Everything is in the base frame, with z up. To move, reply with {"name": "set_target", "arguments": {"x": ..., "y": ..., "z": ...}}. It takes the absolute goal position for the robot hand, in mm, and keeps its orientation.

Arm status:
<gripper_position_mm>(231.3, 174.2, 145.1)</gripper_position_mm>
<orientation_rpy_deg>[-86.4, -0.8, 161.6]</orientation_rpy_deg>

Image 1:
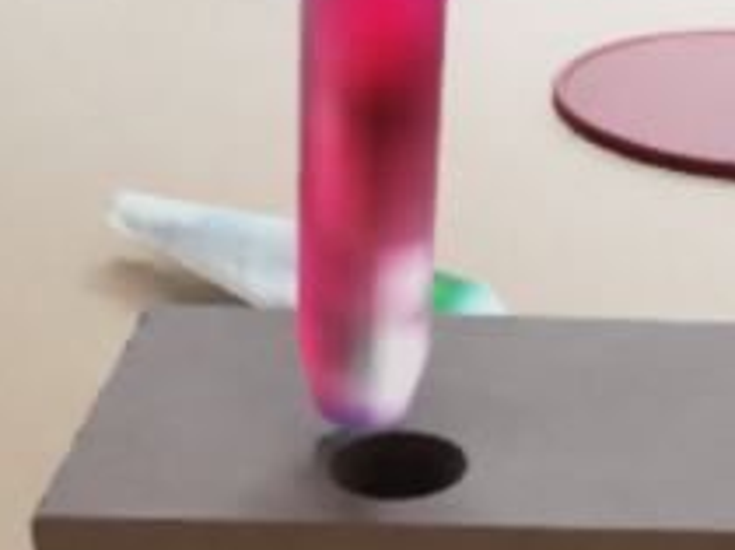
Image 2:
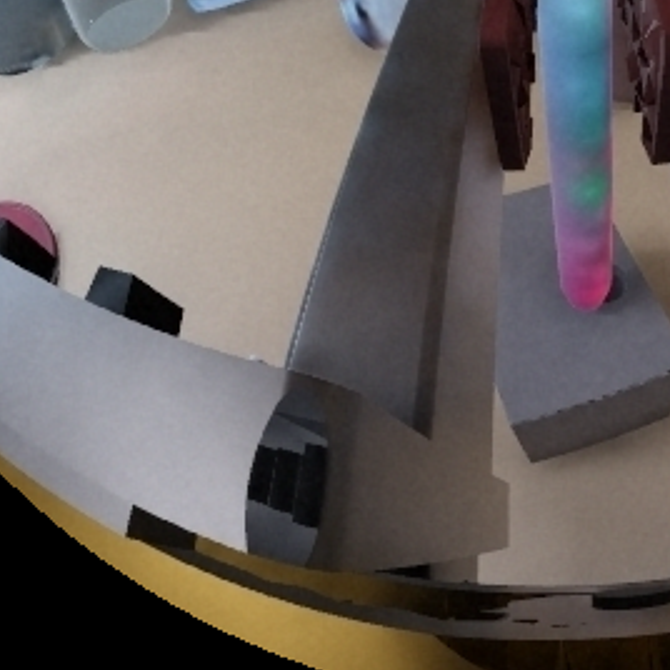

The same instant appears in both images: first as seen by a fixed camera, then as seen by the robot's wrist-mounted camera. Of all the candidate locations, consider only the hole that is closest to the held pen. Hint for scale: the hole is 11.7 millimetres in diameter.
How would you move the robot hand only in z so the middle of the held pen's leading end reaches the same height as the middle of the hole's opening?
{"name": "set_target", "arguments": {"x": 231.3, "y": 174.2, "z": 142.4}}
